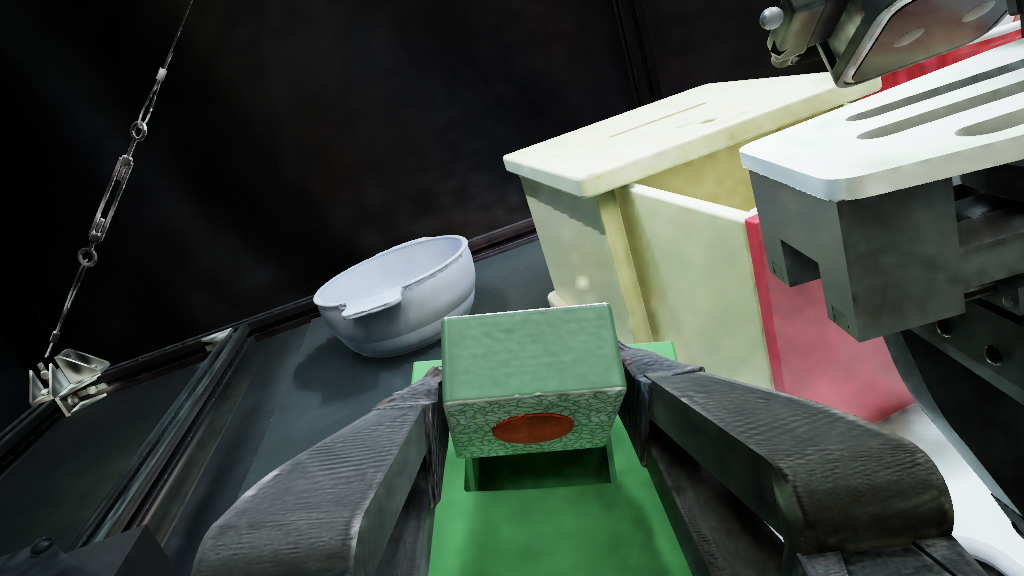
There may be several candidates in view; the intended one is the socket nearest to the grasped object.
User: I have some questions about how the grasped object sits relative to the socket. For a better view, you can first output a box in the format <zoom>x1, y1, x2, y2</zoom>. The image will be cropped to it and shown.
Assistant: <zoom>350, 220, 650, 520</zoom>
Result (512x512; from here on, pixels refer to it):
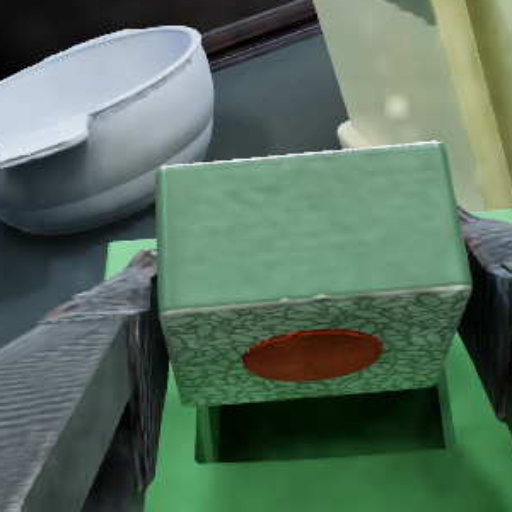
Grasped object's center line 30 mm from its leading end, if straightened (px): [281, 207]
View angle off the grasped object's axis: 19.8°
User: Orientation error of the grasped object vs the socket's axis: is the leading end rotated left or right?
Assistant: Left
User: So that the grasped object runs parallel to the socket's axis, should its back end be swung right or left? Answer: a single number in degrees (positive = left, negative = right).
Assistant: 3.6
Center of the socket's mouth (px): [320, 387]
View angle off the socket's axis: 28.3°
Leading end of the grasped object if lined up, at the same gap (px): [315, 356]
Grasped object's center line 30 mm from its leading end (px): [302, 246]
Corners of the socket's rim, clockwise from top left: [199, 331], [437, 313], [456, 449], [194, 467]
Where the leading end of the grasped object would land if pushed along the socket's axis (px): [307, 359]
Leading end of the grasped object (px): [302, 328]
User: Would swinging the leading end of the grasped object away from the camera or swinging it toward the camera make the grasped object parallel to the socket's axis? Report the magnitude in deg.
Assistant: Toward, 11.9°
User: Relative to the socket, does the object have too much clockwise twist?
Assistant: No.
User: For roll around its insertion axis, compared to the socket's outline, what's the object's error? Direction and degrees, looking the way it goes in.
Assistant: Counterclockwise 2.9°
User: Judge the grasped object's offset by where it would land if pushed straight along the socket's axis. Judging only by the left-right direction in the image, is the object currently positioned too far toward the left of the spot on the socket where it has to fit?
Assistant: Yes
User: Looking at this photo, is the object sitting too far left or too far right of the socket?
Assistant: It's sitting too far left.
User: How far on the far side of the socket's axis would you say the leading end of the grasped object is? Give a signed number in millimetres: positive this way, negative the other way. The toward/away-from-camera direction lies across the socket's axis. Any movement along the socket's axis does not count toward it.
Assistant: 5.1
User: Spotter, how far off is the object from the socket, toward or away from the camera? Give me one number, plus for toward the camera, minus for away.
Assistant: -5.1 mm
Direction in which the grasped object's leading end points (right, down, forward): [0.02, 0.52, 0.85]
